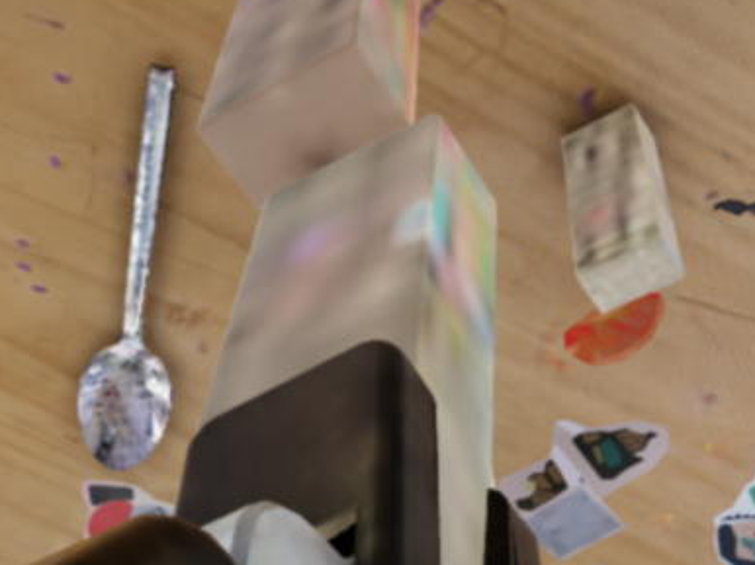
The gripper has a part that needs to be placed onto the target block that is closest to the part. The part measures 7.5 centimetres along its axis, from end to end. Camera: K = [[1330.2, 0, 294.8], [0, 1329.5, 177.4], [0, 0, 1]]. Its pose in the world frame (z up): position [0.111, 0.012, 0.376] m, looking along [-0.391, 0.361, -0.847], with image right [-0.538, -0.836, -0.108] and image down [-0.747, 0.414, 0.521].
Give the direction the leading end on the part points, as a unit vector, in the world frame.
[-0.02, -0.01, -1.00]
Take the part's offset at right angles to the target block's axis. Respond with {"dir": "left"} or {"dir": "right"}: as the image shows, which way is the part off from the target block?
{"dir": "right"}
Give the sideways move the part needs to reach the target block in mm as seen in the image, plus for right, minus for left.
-10.9 mm
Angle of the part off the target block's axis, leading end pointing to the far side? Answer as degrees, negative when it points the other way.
0.2
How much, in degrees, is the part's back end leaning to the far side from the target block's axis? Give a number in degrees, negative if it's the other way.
-0.2
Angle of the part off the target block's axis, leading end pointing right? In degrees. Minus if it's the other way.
1.2
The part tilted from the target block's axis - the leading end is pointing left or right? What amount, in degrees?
Right, 1.2°
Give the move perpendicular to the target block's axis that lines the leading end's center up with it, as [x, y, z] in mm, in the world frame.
[8.6, 7.1, 0.0]
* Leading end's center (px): (380, 198)
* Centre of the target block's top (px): (303, 130)
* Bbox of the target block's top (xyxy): [192, 39, 417, 213]
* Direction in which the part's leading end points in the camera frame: [0.13, -0.52, 0.85]
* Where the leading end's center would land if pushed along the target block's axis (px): (384, 157)
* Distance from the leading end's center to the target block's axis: 11.2 mm
